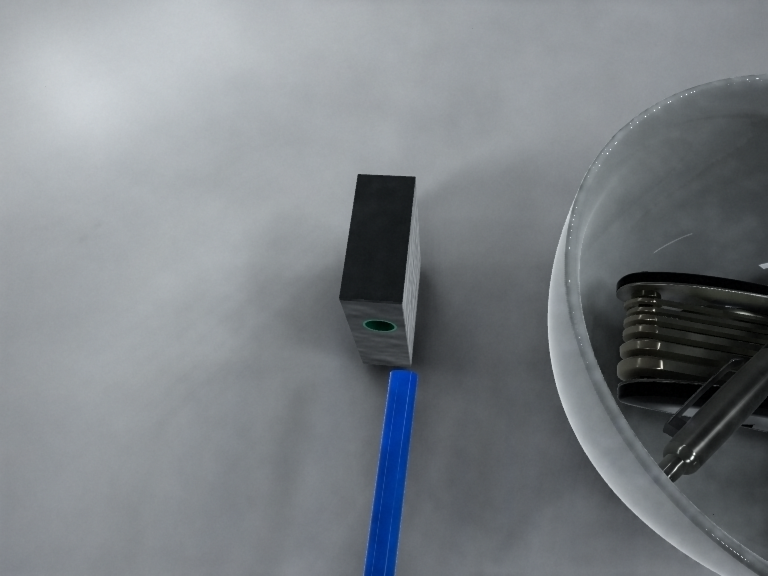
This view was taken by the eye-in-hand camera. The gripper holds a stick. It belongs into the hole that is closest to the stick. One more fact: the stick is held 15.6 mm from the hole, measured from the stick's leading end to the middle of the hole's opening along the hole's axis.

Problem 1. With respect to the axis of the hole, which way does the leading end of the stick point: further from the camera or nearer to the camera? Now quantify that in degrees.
0°

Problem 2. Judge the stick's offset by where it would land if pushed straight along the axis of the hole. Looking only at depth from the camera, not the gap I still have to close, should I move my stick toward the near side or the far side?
Toward the far side.

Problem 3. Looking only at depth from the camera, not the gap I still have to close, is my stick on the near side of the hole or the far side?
It's on the near side.

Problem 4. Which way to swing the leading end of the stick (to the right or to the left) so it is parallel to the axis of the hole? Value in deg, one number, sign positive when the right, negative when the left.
-1

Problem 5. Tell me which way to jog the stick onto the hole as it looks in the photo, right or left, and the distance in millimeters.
Left, 8.8 millimeters

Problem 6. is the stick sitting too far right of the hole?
yes
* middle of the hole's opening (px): (379, 325)
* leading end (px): (404, 374)
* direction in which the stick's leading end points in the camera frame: [0.13, -0.91, 0.40]
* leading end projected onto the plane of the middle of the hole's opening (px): (409, 324)
